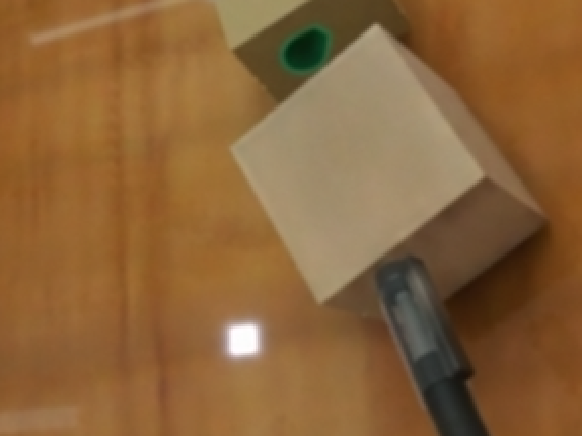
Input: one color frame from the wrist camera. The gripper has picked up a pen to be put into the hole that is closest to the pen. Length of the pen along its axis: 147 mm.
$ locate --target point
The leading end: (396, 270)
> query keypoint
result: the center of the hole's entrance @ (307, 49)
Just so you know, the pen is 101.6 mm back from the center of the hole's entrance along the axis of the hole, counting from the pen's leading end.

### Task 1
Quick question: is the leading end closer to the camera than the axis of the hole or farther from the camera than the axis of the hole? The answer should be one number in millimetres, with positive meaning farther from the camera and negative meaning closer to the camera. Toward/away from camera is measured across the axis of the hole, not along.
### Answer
0
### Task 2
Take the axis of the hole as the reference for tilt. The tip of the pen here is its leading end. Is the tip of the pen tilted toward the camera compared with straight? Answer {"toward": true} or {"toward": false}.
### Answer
{"toward": false}
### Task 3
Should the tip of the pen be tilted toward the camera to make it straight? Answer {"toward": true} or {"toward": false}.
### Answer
{"toward": true}
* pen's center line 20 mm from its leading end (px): (421, 326)
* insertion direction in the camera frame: [-0.29, -0.67, 0.69]
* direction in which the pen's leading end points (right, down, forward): [-0.30, -0.63, 0.72]
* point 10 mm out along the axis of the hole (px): (314, 67)
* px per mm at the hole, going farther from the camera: 2.4
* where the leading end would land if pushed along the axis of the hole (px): (307, 50)
